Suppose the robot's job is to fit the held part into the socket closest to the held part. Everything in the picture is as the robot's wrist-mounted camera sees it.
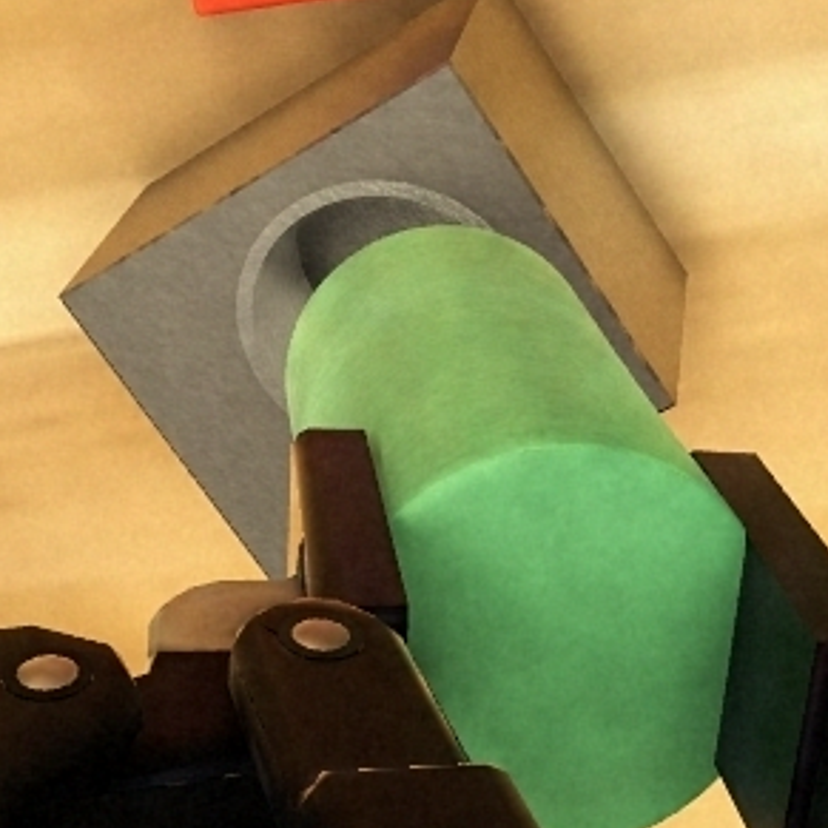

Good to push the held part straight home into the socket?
Not yet. Tilt the held part's back end 12.3° left and 12.7° away from the camera, pivoting on its leading end. Move the held part 9.2 mm left and 13.3 mm away from the camera. Then push it straight in.
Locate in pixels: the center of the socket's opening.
(383, 323)
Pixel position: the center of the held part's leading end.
(439, 373)
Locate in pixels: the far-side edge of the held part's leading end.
(393, 510)
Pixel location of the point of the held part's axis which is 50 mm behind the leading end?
(504, 541)
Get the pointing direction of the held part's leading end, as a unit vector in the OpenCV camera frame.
[0.00, -0.33, 0.94]
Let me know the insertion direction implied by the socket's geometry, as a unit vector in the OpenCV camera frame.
[0.26, -0.46, 0.85]
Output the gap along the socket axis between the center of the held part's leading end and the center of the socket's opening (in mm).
33.0 mm
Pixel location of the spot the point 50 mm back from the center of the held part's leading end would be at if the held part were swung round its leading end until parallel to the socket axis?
(363, 598)
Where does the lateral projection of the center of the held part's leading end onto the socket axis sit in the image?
(337, 433)
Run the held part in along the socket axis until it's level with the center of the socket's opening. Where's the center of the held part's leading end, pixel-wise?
(475, 266)
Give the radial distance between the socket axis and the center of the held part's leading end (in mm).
16.2 mm
